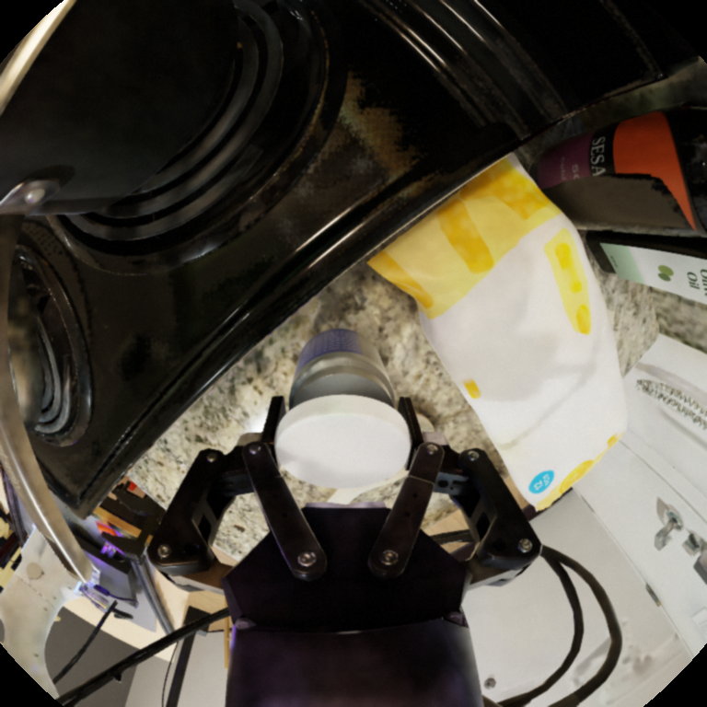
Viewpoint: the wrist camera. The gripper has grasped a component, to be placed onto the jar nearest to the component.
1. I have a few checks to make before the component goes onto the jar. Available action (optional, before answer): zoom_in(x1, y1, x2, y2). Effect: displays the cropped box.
zoom_in(200, 300, 440, 540)
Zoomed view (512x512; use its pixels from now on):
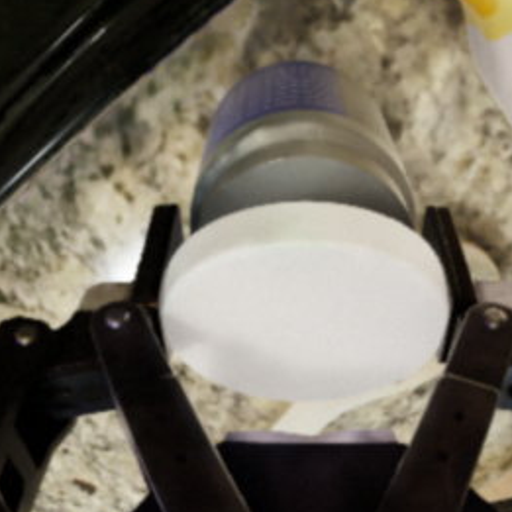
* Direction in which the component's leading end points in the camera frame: [-0.03, -0.62, 0.78]
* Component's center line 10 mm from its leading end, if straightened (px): [305, 323]
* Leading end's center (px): [305, 297]
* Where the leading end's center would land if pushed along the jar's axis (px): [303, 259]
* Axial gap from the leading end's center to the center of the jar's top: 17.2 mm
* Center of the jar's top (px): [306, 260]
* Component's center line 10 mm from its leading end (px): [305, 333]
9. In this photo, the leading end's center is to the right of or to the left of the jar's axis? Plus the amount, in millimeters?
0.6 mm left
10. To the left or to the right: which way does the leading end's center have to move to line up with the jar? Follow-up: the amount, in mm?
0.6 mm right
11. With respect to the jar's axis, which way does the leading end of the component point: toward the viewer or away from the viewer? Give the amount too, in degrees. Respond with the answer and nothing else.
18.6° toward
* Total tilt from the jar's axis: 18.7°
